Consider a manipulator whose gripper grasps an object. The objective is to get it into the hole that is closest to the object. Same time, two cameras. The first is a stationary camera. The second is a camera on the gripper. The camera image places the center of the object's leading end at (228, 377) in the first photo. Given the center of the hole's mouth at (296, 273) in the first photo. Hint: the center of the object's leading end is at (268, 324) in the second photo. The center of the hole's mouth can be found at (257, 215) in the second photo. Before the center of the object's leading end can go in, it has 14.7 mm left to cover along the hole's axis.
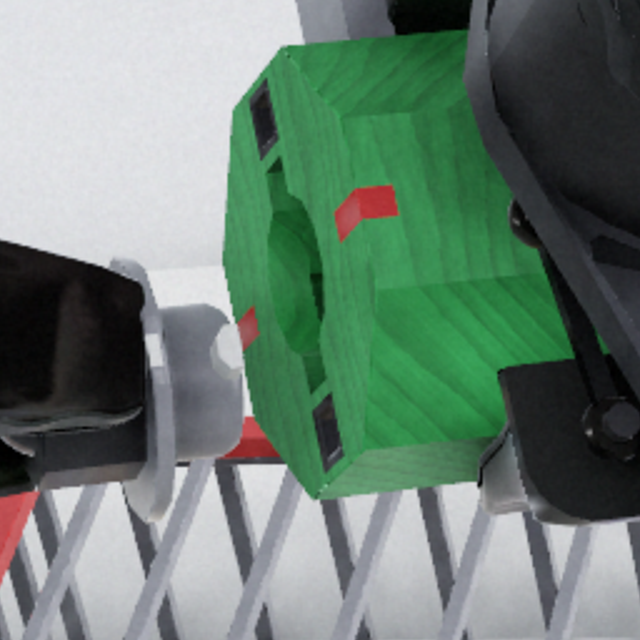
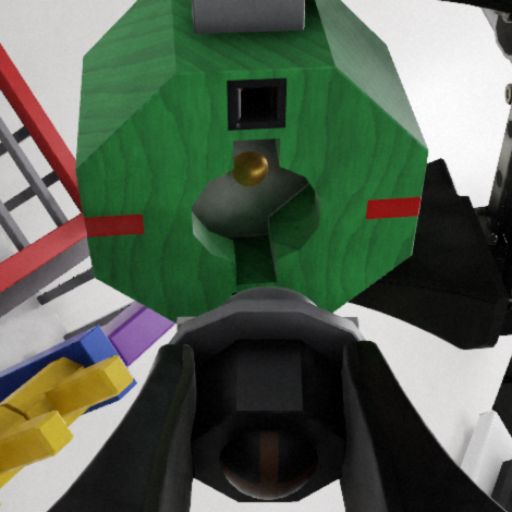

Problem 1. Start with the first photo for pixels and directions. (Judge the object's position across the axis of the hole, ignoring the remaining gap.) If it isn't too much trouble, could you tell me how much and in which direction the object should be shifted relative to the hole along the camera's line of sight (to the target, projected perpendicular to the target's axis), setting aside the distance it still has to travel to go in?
5.0 mm away from the camera

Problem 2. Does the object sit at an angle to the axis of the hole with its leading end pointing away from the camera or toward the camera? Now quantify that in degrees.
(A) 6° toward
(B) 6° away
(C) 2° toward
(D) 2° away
A

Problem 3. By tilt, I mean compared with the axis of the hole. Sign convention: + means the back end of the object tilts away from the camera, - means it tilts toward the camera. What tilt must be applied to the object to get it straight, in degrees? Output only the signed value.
-6

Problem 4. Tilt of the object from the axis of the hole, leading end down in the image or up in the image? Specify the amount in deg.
0°
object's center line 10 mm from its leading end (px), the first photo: (165, 385)
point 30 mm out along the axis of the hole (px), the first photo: (114, 293)
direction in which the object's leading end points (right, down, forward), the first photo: [0.98, -0.12, 0.18]
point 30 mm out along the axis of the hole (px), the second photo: (275, 329)
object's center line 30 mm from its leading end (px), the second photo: (268, 450)
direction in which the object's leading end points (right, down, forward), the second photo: [-0.04, -0.67, 0.74]
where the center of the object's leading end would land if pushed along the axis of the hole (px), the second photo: (260, 272)
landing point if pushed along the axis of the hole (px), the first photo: (317, 367)

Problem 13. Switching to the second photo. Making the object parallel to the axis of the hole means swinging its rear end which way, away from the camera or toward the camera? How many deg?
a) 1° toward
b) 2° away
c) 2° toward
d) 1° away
b
